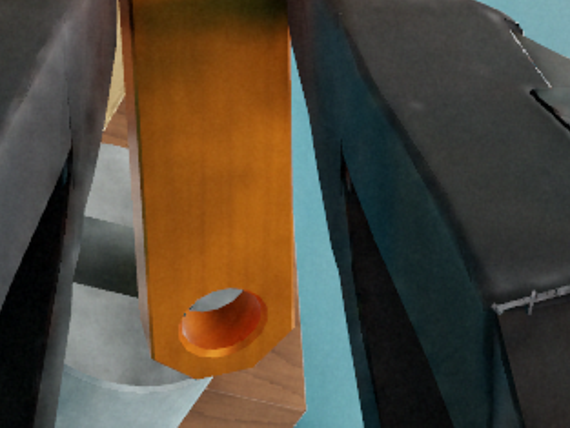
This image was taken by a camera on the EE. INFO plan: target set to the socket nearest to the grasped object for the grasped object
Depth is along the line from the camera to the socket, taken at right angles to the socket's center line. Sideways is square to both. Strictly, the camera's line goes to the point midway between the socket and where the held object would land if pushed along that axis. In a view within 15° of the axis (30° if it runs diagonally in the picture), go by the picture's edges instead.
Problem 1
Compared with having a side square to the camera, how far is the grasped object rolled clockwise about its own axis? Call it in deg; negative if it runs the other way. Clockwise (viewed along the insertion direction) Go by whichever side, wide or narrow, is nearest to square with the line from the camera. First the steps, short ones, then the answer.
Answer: Across its bottom, its midline runs from (173, 362) to (261, 343)
Square to the camera, that would run from (172, 355) to (263, 350)
So it's rolled about 12° anticlockwise
So: -12
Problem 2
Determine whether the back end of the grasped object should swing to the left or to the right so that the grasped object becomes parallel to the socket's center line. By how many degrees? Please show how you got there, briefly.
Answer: Bottom at (218, 352)
30 mm back along its center line: (208, 114)
If it were straight, that would be at (351, 164)
The difference has a component of 147.1 px to the left
At about 11.24 px/mm, that's 147.1 / 11.24 = 13.1 mm
Its back end leans asin(13.1 / 30) = 26° that way, so its bottom points to the right
So: 26 deg right
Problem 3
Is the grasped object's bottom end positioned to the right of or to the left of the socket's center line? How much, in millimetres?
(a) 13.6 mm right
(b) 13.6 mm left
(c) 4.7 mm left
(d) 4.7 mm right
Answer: a
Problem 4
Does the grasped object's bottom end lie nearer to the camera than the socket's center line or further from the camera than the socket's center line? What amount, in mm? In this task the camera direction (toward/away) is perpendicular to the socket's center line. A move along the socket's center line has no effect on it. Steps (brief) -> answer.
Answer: Bottom at (218, 352), socket at (117, 257)
Gap along the axis ≈ 3.6 mm
Pushed straight in, it lands at (203, 373)
Its miss has a component of 43.9 px nearer to the camera
Scale that way ≈ 7.8 px/mm
Offset = 43.9 / 7.8 = 5.6 mm
So: 5.6 mm nearer
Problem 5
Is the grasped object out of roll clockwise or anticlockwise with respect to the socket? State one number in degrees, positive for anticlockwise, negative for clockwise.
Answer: 11
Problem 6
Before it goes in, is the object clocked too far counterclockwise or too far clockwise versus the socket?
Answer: counterclockwise
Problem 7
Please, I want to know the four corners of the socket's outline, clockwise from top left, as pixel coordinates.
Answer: (42, 204), (191, 242), (192, 311), (37, 273)
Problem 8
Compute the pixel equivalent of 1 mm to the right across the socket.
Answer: 9.8
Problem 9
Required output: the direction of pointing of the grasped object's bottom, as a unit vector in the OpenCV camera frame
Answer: [0.01, 0.87, 0.49]
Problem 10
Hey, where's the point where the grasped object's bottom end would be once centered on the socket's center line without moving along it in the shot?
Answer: (130, 236)
